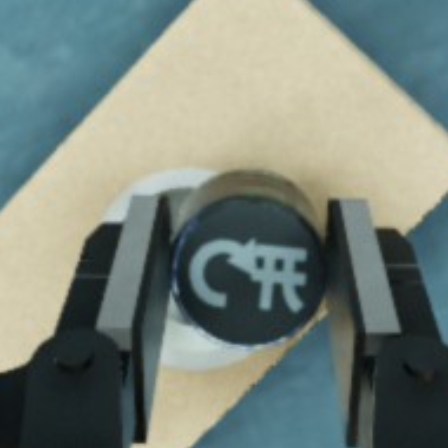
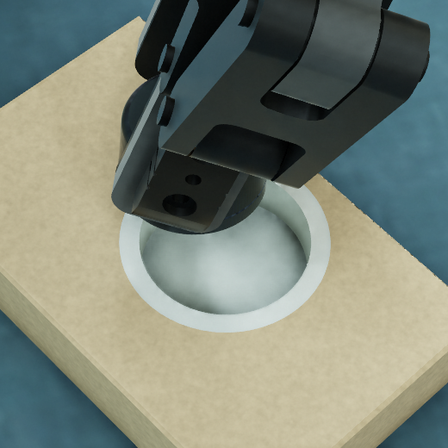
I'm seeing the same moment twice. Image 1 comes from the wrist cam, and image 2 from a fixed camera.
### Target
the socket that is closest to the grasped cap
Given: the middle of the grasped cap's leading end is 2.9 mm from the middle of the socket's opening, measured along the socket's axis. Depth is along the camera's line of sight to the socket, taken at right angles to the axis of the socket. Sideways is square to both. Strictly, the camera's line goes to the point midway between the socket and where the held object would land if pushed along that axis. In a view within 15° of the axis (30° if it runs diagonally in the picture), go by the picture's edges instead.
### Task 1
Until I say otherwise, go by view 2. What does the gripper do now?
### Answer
Tilt the grasped cap's tail end 6° toward the camera, pivoting on its leading end. Shift the grasped cap 7 mm right and 13 mm toward the camera. Then guide it straight in.
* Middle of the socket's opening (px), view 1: (190, 269)
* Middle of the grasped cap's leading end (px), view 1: (249, 240)
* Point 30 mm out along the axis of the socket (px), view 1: (157, 332)
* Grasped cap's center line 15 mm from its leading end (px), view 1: (248, 267)
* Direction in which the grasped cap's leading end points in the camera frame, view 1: [0.02, -0.06, 1.00]
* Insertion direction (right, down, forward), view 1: [0.13, -0.06, 0.99]
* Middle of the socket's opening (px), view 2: (225, 240)
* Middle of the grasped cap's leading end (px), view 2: (193, 178)
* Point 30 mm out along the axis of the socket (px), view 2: (229, 156)
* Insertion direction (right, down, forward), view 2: [-0.11, 0.57, 0.82]
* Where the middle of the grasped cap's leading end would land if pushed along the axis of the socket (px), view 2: (192, 186)
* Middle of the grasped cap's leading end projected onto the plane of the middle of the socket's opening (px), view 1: (250, 235)

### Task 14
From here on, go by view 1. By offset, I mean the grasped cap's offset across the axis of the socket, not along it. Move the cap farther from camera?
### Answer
Yes

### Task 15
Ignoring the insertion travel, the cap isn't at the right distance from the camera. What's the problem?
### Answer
It's too close to the camera.

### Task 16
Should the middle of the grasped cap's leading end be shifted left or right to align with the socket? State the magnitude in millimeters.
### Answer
Left, 8 mm

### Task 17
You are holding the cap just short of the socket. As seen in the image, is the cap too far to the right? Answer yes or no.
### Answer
Yes
